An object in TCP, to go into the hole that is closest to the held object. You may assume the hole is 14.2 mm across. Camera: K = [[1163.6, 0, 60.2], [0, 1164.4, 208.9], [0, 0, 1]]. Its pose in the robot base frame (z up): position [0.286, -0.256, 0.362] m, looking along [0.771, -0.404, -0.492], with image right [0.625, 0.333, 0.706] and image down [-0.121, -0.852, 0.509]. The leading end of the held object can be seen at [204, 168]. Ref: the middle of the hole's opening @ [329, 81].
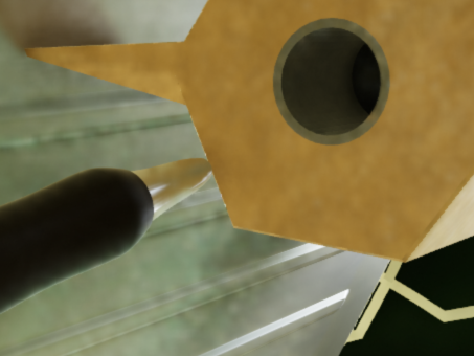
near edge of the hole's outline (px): [380, 74]
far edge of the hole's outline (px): [281, 89]
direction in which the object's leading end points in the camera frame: [0.66, -0.28, 0.70]
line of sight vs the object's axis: 39°
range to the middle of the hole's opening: 15.9 cm
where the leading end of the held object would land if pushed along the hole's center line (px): [268, 157]
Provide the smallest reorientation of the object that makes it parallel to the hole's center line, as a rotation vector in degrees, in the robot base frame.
[0, -1, -10]
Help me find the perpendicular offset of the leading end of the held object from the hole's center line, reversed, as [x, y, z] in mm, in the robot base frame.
[0.0, 13.3, 3.3]
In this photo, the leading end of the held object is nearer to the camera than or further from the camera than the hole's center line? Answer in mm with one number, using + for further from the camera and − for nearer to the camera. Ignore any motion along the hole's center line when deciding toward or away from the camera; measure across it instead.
+10.4
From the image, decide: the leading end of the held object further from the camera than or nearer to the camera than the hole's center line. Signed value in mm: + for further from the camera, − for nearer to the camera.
+10.4
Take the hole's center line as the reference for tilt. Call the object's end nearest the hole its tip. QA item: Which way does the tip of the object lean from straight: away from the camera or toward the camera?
The tip leans 5° toward the camera.
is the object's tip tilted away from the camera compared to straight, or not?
no
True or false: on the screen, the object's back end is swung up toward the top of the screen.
False
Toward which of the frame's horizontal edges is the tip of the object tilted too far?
Toward the top edge
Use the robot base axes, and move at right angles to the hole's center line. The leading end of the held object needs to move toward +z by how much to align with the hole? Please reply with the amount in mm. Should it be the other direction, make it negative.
+3.3
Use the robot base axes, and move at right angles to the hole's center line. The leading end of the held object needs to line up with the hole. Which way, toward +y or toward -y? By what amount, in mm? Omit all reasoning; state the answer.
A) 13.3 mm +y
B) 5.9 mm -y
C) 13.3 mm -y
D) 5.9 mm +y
A
